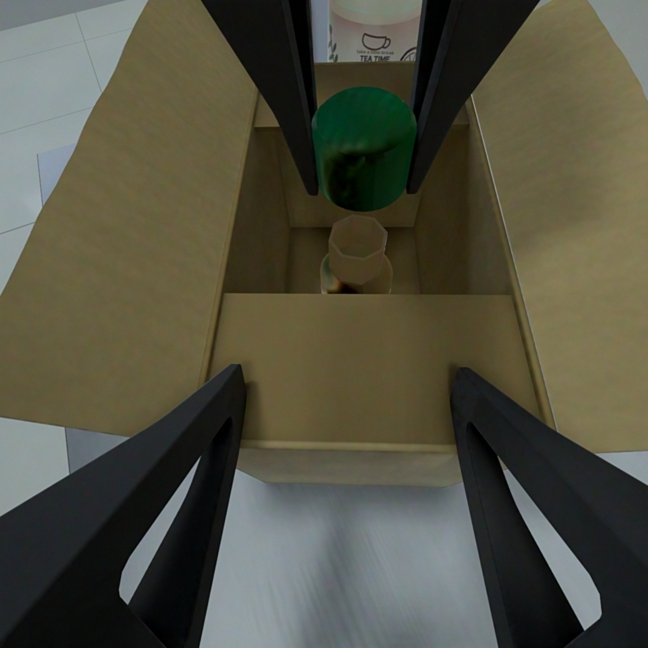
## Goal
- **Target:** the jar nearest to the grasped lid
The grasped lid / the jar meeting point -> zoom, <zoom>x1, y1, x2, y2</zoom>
<zoom>280, 60, 530, 310</zoom>
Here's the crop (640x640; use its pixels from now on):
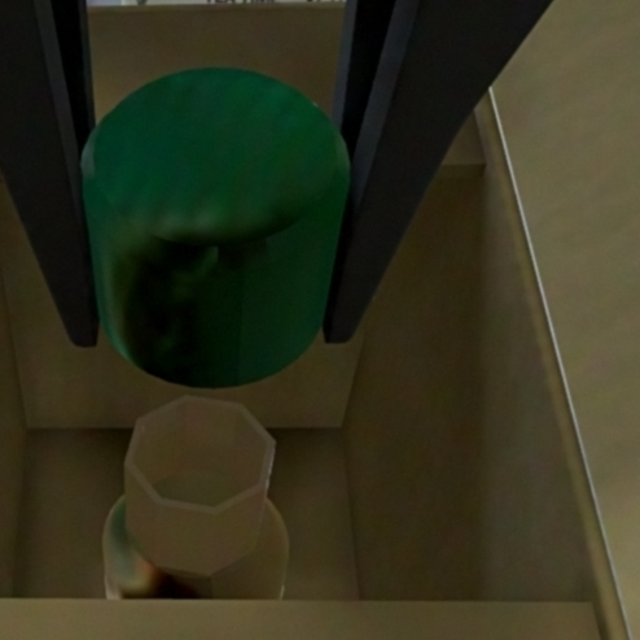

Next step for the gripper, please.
Swing the grasped lid's top 8° farther from the camera, pivoting on its lower end. Shift the grasped lid 3.8 mm farther from the camera. Then guide it straight on.
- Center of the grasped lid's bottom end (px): (211, 294)
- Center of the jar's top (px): (200, 451)
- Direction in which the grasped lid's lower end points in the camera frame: [0.06, 0.34, 0.94]
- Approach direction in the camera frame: [0.03, 0.46, 0.89]

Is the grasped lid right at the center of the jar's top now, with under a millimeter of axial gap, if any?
No
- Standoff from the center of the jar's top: 36.8 mm
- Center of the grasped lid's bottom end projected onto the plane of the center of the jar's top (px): (198, 468)
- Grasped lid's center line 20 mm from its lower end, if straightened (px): (220, 158)
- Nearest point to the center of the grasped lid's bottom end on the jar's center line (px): (212, 276)
